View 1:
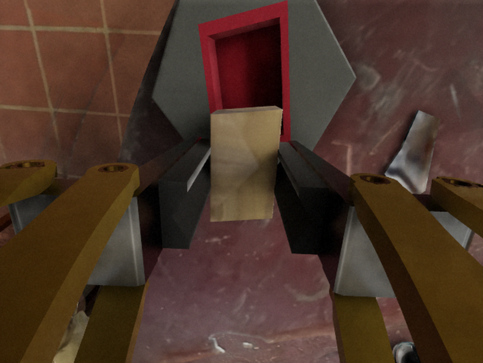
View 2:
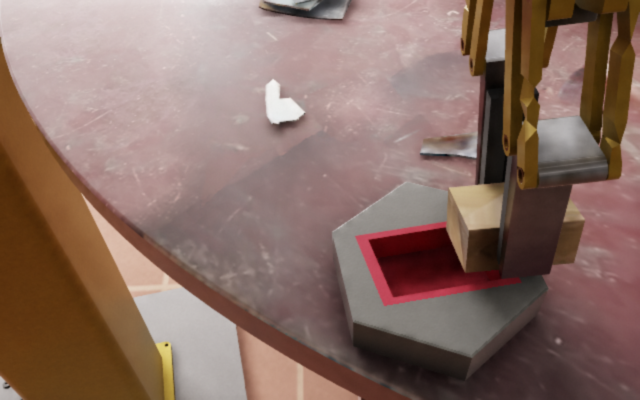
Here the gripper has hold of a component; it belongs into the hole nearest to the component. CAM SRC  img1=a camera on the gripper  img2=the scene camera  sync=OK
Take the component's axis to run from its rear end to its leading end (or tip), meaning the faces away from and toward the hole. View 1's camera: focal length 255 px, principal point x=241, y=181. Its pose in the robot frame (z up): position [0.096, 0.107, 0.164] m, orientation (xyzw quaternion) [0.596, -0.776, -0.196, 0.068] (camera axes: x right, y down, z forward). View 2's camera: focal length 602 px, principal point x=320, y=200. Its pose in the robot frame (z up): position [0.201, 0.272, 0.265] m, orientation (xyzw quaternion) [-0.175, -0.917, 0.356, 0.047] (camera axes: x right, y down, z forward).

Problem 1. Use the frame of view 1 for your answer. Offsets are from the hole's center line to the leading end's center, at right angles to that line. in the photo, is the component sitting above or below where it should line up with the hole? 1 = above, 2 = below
2
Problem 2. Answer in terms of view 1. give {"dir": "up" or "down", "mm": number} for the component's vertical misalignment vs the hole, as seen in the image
{"dir": "down", "mm": 34}
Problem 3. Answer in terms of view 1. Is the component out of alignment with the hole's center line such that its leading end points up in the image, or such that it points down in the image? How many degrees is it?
3° down
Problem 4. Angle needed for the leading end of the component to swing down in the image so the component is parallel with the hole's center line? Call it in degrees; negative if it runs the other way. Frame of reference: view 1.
-3
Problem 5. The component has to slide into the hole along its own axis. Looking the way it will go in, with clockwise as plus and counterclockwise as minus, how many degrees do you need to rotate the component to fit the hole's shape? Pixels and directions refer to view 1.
-8°
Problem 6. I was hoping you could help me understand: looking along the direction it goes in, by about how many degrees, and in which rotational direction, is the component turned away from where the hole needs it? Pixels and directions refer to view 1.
8° clockwise
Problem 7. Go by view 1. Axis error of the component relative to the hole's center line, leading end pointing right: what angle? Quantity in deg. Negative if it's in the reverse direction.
-7
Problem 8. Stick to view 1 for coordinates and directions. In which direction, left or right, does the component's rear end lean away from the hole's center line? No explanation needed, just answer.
right
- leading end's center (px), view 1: x=243, y=155
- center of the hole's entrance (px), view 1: x=247, y=88
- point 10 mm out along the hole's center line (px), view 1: x=245, y=89
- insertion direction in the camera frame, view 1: [0.13, -0.38, 0.91]
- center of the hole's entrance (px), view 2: x=435, y=258
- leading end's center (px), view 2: x=507, y=245
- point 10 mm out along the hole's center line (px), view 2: x=437, y=245
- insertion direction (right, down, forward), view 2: [0.04, 0.67, 0.74]
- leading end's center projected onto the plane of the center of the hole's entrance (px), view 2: x=504, y=254
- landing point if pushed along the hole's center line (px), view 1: x=245, y=151
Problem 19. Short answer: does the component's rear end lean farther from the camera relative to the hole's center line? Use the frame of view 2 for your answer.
yes
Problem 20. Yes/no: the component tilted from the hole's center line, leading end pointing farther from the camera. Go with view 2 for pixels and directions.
no
